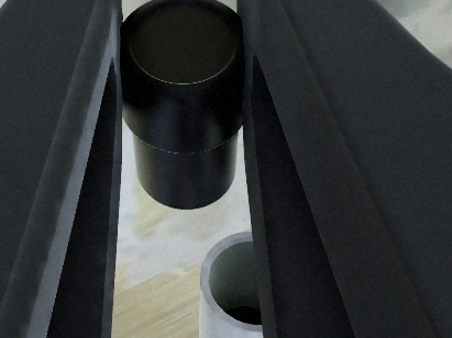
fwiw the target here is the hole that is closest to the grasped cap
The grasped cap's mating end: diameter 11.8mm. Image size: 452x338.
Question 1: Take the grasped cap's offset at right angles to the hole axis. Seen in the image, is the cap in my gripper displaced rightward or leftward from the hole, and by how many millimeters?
Leftward, 9 mm
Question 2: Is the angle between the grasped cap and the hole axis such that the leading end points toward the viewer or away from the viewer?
Away
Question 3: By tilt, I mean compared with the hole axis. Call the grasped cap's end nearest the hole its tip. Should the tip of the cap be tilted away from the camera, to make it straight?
No
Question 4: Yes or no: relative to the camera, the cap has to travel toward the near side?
Yes
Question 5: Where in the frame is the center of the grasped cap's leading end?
[185, 167]
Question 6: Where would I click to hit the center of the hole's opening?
[255, 279]
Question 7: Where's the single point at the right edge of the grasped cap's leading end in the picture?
[235, 171]
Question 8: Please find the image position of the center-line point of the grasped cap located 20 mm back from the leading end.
[183, 64]
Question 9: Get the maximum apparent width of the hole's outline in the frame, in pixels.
97 px
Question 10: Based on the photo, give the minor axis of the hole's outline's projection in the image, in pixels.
85 px
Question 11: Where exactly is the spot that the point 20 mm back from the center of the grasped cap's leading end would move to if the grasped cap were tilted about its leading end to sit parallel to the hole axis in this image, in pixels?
[185, 53]
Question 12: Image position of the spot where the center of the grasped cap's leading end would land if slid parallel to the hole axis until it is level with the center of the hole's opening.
[186, 241]
